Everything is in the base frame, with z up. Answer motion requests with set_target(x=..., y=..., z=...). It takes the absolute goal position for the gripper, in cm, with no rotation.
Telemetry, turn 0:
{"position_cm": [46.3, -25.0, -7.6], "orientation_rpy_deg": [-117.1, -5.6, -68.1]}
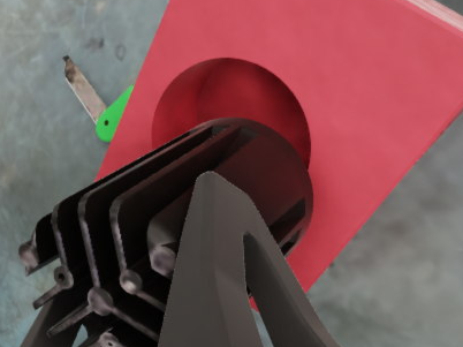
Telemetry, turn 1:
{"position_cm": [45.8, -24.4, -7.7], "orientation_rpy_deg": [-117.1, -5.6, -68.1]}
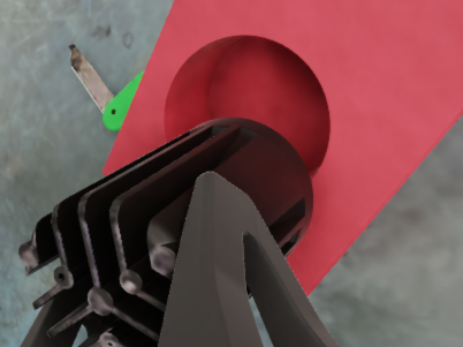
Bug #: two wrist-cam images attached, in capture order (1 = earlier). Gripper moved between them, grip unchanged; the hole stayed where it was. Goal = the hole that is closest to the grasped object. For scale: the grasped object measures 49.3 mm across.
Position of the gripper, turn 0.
[46.3, -25.0, -7.6]

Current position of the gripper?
[45.8, -24.4, -7.7]

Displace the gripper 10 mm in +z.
set_target(x=45.8, y=-24.4, z=-6.7)
